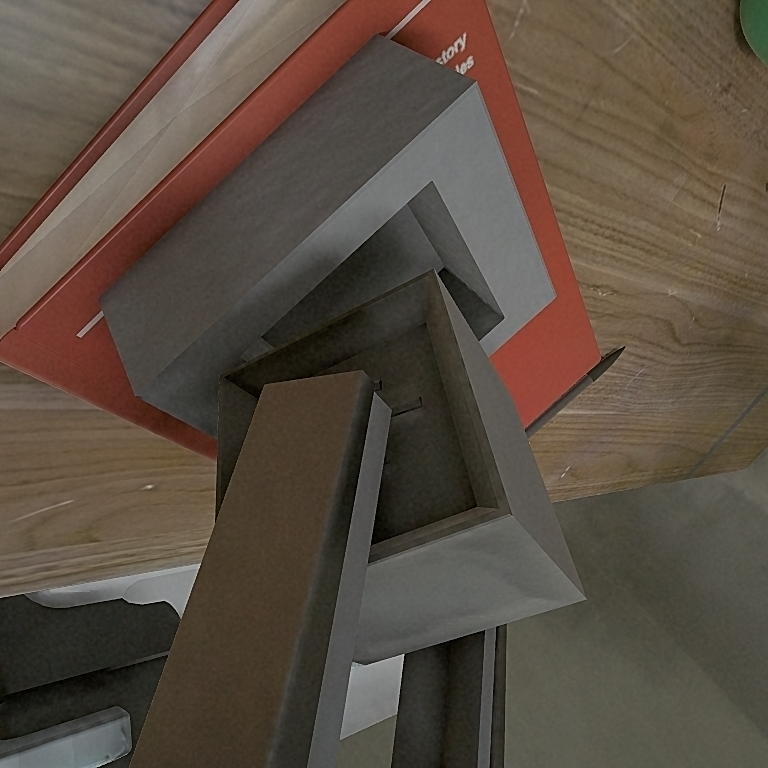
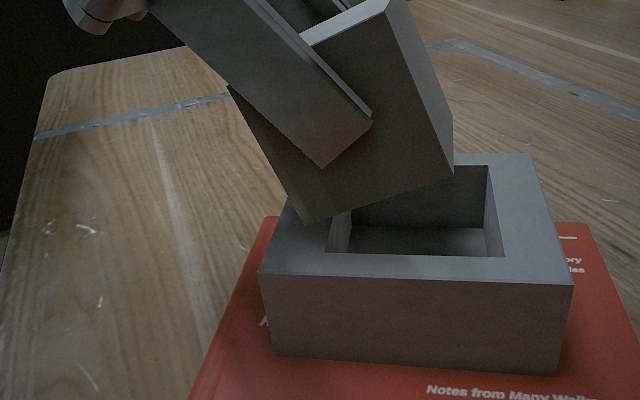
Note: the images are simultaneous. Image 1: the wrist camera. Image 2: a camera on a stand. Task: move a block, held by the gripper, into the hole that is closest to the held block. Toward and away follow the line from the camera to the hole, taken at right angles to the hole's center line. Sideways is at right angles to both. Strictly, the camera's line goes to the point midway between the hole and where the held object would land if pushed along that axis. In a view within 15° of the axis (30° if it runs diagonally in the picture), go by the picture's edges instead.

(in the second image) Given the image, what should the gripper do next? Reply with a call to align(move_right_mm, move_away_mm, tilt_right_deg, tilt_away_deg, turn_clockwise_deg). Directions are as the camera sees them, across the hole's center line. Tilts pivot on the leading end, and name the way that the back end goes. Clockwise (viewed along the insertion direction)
align(10.9, -5.0, 21, -7, -1)

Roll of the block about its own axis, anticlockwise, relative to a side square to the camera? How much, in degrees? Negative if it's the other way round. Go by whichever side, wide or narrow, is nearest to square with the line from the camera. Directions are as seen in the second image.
-16
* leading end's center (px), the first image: (378,387)
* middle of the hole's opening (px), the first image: (391,334)
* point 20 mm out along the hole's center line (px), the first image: (432,379)
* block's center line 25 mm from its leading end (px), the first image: (395,475)
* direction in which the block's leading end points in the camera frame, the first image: [-0.15, -0.77, 0.62]
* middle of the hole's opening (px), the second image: (413,204)
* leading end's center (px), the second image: (383,167)
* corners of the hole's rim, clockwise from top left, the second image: (346,165), (488,165), (505,257), (324,252)
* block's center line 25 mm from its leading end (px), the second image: (355,108)
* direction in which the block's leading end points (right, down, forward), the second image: [0.44, 0.82, 0.36]
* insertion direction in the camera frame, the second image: [0.10, 0.83, 0.54]
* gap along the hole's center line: 13.9 mm
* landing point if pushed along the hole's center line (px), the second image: (384,198)
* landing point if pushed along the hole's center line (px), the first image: (352,355)
